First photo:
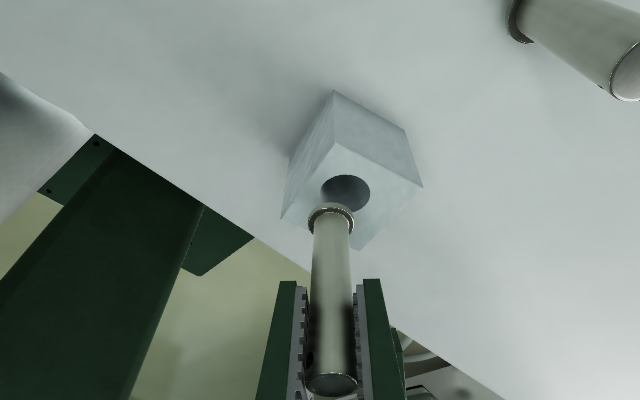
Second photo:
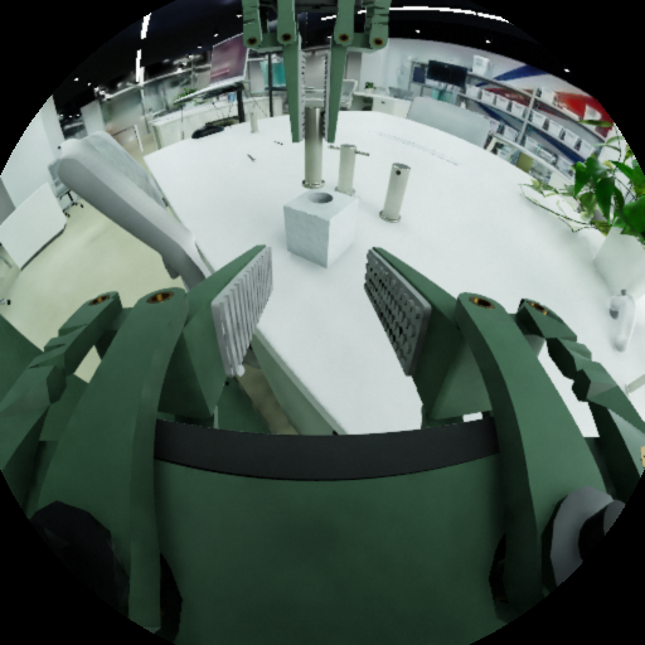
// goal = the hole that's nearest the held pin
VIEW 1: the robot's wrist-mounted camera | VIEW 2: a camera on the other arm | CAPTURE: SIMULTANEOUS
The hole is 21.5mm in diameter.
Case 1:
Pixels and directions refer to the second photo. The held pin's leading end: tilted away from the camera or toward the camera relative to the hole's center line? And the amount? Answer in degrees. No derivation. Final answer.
Toward, 3°
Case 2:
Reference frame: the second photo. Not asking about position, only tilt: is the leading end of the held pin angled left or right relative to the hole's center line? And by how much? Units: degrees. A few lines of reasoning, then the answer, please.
Leading end at (313, 185)
50 mm back along its center line: (313, 125)
If it were straight, that would be at (314, 125)
The difference has a component of 0.4 px left
At about 1.43 px/mm, that's 0.4 / 1.43 = 0.3 mm
Its back end leans asin(0.3 / 50) = 0° that way
Answer: 0°
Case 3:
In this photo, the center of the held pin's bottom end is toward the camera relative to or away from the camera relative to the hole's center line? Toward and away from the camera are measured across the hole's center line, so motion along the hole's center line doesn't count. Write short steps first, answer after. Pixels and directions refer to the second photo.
The second photo: leading end at (313, 185), hole at (320, 197)
The first photo: leading end at (331, 219), hole at (344, 194)
Let g be the gap along the axis, d the offset away from the second photo's camera, and s the offset to the right in the second photo
s ≈ -5.9 mm
In the second photo it looks 10.2 mm out along the axis: 0.89 g + 0.45 d + 0.01 s = 10.2
In the first photo it looks 9.5 mm out along the axis: 0.65 g - 0.76 d + 0.02 s = 9.5
Solving: g = 12.5 mm, d = -2.0 mm
Answer: Toward
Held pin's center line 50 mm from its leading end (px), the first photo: (331, 335)
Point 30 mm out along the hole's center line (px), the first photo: (347, 249)
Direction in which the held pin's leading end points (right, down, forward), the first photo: [0.03, -0.61, 0.79]
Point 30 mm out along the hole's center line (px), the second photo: (321, 164)
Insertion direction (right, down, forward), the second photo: [-0.03, 0.56, 0.83]
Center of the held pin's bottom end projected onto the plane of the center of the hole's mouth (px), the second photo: (313, 198)
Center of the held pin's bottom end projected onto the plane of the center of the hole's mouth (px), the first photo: (330, 199)
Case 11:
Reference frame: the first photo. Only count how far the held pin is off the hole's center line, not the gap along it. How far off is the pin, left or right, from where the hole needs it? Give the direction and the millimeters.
5.9 mm left
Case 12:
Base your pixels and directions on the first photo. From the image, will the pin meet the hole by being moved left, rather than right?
No
